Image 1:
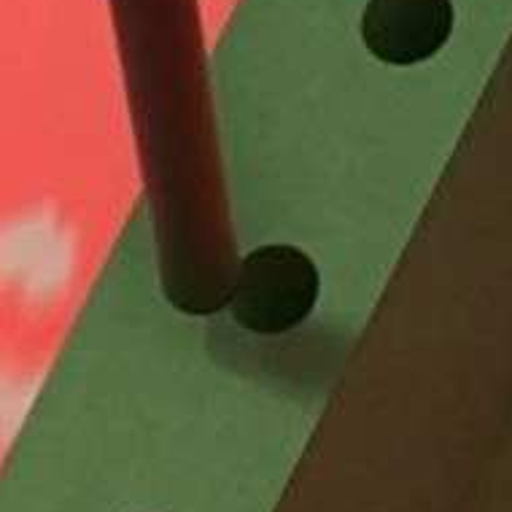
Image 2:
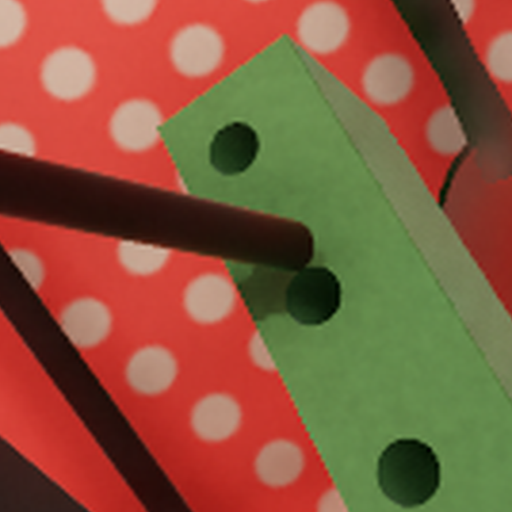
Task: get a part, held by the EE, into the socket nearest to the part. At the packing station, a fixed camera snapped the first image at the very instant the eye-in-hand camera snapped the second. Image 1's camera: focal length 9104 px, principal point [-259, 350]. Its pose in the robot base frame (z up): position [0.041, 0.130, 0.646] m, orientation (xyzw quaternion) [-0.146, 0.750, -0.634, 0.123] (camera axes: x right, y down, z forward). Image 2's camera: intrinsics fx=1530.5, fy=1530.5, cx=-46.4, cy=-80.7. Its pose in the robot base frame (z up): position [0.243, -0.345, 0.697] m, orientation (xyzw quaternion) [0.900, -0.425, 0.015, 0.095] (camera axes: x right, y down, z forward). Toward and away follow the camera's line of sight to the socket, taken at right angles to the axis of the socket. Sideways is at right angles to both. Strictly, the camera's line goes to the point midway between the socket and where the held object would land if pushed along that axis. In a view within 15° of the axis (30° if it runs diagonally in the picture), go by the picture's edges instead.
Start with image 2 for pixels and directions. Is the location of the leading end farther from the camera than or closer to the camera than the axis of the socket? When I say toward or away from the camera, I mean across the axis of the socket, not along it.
farther
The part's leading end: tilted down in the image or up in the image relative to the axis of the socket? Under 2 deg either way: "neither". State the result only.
up
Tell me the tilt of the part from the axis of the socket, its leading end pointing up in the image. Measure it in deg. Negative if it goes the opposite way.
12
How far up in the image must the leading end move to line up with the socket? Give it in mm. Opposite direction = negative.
-3.1
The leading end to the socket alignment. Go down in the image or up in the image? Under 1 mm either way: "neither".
down
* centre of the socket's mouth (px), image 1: [272, 288]
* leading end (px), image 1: [201, 279]
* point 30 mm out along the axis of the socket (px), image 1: [142, 107]
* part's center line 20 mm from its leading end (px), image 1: [178, 146]
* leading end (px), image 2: [292, 246]
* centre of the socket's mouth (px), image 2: [313, 295]
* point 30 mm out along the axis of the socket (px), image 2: [166, 200]
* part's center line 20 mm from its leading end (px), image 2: [179, 221]
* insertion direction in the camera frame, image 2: [0.60, 0.45, 0.66]
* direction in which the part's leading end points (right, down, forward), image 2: [0.68, 0.26, 0.68]
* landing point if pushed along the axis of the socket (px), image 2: [318, 264]
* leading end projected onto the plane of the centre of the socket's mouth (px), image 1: [226, 313]
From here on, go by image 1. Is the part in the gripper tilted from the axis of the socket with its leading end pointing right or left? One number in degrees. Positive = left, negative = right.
12
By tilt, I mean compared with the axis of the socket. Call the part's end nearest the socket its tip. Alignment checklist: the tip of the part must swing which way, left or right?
right
